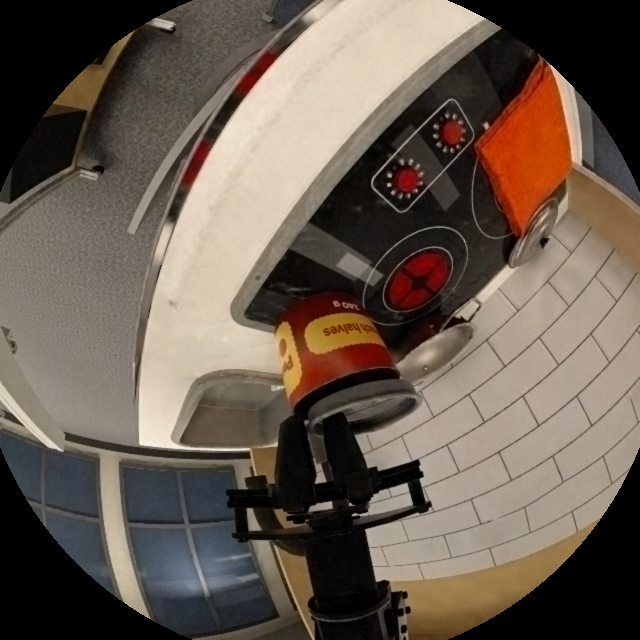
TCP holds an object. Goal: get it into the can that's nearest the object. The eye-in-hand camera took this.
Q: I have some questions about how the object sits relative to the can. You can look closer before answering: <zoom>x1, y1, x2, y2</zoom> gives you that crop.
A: <zoom>230, 270, 460, 500</zoom>
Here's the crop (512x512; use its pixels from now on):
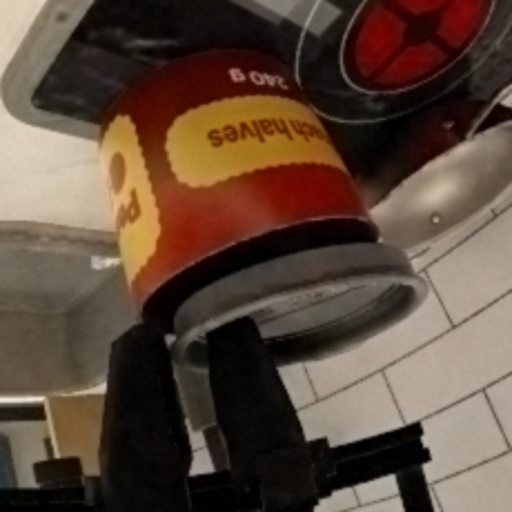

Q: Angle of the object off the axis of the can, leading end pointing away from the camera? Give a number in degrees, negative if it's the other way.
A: 2.5

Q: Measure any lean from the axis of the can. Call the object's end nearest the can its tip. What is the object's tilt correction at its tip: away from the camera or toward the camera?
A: The tip needs 2.5° toward the camera.

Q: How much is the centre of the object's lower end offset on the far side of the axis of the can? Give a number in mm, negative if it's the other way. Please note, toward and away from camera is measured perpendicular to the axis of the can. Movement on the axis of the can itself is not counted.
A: 3

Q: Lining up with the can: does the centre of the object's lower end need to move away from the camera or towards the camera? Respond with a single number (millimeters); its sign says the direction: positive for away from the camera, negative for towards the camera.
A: -3

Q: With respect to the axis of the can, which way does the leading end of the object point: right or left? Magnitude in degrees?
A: Right, 7.0°

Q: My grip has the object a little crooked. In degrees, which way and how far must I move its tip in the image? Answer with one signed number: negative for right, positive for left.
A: 7.0°

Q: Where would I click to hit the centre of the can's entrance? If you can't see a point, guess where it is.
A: [262, 286]

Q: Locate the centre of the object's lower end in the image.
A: [293, 298]

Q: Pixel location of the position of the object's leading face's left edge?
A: [178, 327]

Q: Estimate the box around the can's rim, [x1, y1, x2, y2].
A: [140, 217, 374, 334]

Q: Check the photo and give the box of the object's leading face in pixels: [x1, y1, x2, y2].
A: [173, 240, 408, 338]

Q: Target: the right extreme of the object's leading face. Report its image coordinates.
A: [408, 263]

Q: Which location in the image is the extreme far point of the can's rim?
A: [276, 314]

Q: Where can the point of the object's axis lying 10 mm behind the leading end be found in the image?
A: [303, 334]

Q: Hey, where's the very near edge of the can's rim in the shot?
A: [241, 241]

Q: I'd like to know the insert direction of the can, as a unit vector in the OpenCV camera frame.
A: [-0.28, -0.73, 0.62]

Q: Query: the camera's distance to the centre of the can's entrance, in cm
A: 13.6 cm

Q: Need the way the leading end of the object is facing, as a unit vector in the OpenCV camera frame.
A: [-0.16, -0.74, 0.65]

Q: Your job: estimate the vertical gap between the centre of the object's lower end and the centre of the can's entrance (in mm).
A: 5 mm

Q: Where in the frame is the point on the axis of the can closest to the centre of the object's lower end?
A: [269, 304]

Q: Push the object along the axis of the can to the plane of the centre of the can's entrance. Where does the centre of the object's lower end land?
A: [286, 280]

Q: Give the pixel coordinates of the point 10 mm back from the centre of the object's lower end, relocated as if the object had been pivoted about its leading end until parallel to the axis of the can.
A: [308, 333]
